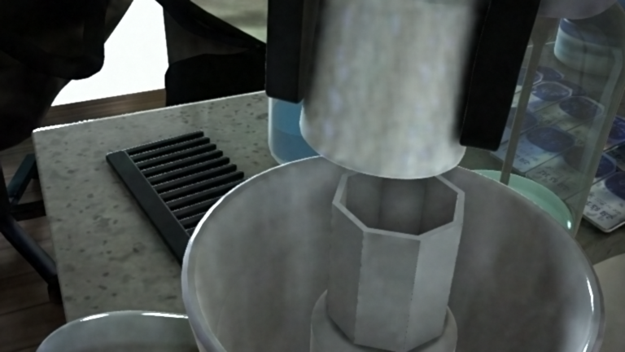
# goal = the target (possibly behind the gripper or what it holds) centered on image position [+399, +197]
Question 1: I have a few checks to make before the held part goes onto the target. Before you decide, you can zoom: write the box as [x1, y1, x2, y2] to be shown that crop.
[140, 0, 460, 320]
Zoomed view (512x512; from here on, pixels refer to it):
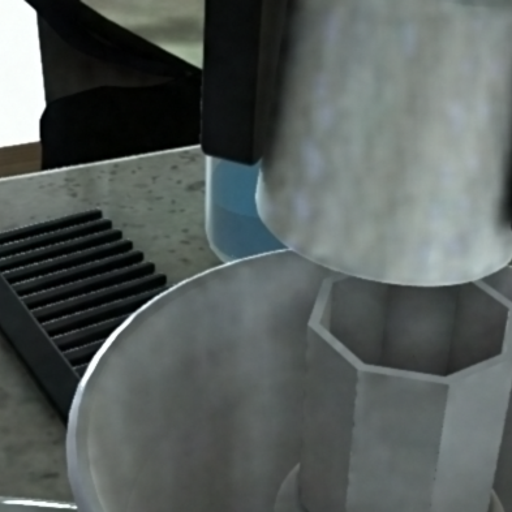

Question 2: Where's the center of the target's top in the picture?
[415, 316]

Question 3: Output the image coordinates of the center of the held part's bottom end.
[384, 227]

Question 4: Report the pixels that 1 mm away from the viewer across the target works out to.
4.3

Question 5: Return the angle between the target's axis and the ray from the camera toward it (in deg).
55

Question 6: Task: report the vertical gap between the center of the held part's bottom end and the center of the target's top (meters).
0.0107

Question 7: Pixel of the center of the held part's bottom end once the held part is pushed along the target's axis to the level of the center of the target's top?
[377, 295]

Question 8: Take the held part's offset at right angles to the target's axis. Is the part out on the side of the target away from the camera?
Yes

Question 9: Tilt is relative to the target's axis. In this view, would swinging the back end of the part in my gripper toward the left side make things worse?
No

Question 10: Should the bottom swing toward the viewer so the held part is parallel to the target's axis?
no

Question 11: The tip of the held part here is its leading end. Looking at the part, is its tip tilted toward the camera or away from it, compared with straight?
toward

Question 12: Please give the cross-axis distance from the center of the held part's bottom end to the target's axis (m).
0.0065
